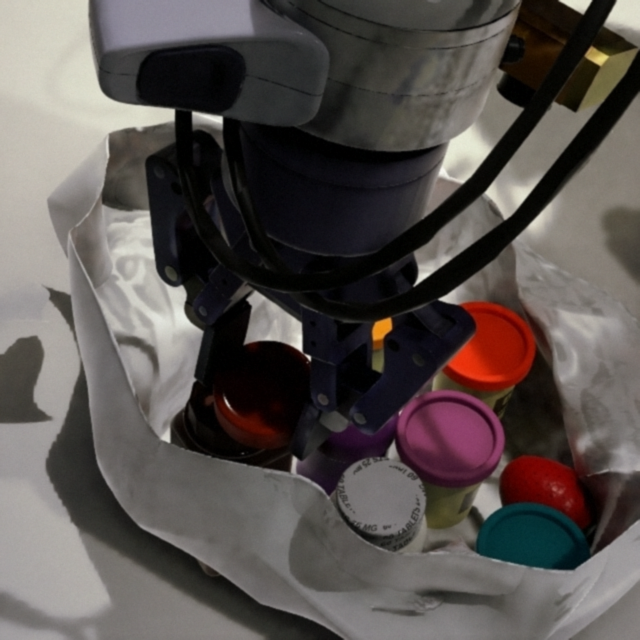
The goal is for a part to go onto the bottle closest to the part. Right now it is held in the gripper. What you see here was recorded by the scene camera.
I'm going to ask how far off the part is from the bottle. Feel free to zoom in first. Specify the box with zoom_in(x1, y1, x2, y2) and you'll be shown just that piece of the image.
zoom_in(150, 300, 430, 580)
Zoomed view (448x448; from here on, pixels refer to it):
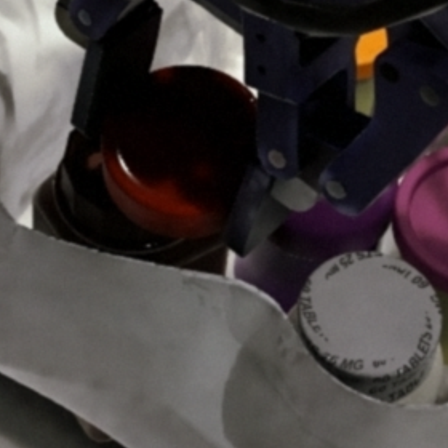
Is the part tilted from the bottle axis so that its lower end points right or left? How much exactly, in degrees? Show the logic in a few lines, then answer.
Lower end at (187, 161)
10 mm back along its center line: (186, 144)
If it were straight, that would be at (189, 138)
The difference has a component of 2.6 px left
At about 3.89 px/mm, that's 2.6 / 3.89 = 0.7 mm
Its upper end leans asin(0.7 / 10) = 4° that way, so its lower end points right
Answer: Right, 4°
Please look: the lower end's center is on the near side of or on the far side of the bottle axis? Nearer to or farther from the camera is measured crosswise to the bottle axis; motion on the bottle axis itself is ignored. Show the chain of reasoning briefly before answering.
Lower end at (187, 161), bottle at (134, 158)
Gap along the axis ≈ 7.1 mm
Pushed straight on, it lands at (185, 177)
Its miss has a component of 15.6 px to the near side
Scale that way ≈ 3.07 px/mm
Offset = 15.6 / 3.07 = 5.1 mm
Answer: Near side
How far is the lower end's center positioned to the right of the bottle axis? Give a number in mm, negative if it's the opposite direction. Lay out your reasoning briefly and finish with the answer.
Lower end at (187, 161), bottle at (134, 158)
Gap along the axis ≈ 7.1 mm
Pushed straight on, it lands at (185, 177)
Its miss has a component of 52.6 px right
Scale that way ≈ 3.8 px/mm
Offset = 52.6 / 3.8 = 13.8 mm
Answer: 13.8
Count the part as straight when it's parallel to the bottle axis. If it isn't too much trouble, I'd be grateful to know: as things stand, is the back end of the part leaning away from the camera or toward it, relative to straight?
Toward
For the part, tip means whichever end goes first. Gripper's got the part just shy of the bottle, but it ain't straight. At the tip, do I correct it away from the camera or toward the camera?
Toward
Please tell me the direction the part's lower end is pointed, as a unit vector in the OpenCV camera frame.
[-0.01, 0.50, 0.87]
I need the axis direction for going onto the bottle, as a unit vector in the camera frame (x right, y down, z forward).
[-0.08, 0.63, 0.77]
